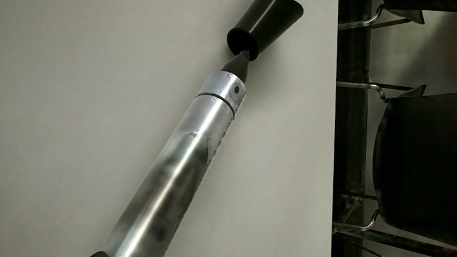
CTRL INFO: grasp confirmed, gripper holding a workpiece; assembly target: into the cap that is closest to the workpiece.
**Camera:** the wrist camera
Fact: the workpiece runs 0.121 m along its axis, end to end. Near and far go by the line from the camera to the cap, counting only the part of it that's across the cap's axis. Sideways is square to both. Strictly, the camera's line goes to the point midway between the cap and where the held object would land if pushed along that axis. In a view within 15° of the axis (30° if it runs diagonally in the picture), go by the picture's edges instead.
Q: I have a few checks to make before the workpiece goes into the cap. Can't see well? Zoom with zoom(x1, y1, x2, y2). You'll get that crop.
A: zoom(200, 10, 300, 110)
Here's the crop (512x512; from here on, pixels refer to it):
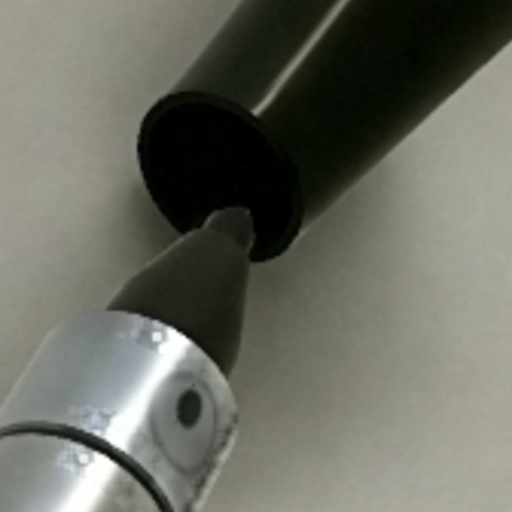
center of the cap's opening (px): [219, 179]
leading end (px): [241, 211]
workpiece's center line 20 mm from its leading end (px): [153, 366]
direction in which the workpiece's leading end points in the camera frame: [0.35, -0.69, 0.63]
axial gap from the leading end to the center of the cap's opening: 0.0012 m
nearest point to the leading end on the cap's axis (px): [211, 187]
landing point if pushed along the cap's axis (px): [249, 202]
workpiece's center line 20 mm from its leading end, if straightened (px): [102, 354]
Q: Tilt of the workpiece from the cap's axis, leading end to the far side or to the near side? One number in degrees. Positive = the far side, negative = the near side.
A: 8
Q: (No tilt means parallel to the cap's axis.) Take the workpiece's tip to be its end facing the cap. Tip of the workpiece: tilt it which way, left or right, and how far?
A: 9° to the right
